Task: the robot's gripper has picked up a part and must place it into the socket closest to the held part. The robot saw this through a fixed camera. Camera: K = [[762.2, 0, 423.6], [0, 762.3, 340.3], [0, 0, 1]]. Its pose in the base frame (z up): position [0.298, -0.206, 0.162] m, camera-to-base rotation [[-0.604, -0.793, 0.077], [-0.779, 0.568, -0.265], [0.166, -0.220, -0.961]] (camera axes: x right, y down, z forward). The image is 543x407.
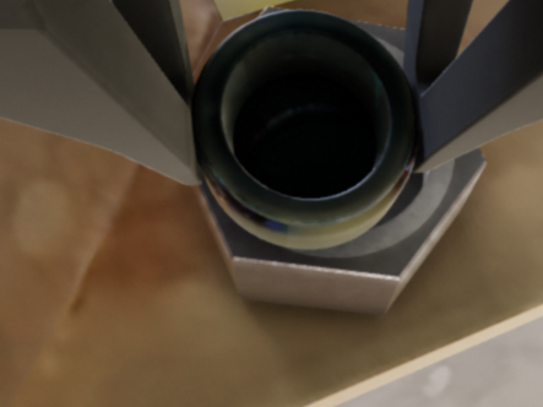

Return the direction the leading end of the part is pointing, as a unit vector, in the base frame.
[0.16, -0.11, -0.98]
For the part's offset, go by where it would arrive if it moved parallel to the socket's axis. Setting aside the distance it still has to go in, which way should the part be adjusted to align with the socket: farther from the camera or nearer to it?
Farther
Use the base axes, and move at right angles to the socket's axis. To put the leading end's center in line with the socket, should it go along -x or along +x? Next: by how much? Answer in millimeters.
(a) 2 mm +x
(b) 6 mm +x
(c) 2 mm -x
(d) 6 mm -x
a
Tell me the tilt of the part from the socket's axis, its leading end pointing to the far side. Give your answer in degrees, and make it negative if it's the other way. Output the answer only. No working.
11
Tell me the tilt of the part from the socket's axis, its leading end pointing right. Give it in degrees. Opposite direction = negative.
-1
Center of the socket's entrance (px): [331, 137]
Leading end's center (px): [305, 148]
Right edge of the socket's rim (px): [433, 149]
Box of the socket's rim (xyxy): [226, 46, 433, 234]
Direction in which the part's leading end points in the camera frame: [-0.17, 0.03, 0.98]
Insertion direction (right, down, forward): [-0.17, 0.22, 0.96]
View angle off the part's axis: 16°
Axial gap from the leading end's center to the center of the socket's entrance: 7 mm
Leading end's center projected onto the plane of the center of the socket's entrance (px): [304, 166]
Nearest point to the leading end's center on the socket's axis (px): [333, 118]
